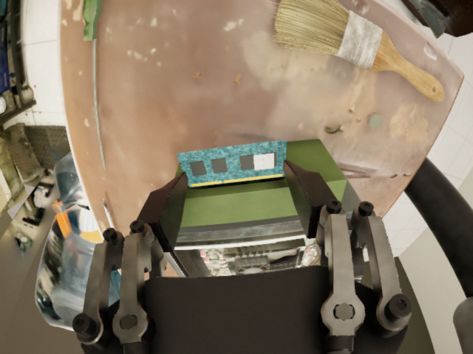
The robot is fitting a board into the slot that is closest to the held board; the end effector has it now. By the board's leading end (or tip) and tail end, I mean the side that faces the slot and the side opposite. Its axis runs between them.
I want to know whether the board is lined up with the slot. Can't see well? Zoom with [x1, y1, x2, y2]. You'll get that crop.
[160, 70, 330, 240]
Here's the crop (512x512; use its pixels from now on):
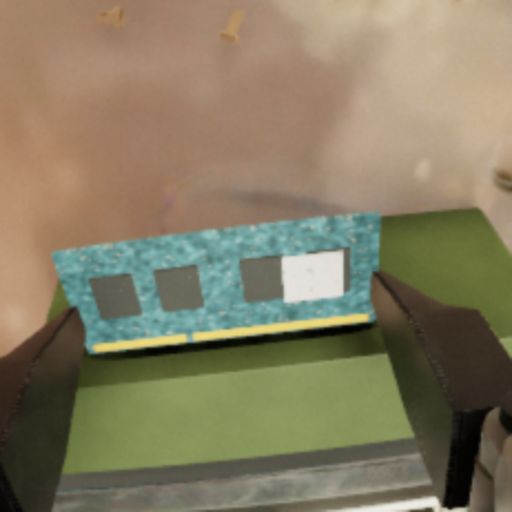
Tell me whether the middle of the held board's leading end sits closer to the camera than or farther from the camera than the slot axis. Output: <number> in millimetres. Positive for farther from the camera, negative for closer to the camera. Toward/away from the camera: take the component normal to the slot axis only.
0
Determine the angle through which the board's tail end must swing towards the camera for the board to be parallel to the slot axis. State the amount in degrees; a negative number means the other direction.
-5
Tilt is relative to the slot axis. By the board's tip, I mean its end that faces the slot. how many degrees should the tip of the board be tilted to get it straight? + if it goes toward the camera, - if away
+5°
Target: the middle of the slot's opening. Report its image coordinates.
(234, 340)
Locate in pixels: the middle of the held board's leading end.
(230, 336)
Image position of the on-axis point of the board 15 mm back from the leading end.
(222, 287)
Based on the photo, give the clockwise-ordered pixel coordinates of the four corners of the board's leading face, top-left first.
(89, 350), (374, 318), (375, 321), (88, 354)
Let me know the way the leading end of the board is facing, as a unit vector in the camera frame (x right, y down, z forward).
[0.12, 0.71, 0.69]
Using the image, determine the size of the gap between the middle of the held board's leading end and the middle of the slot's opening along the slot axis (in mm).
2
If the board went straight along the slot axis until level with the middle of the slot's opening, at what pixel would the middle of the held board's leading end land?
(231, 341)
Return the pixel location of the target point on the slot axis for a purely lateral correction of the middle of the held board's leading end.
(233, 335)
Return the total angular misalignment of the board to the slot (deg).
5
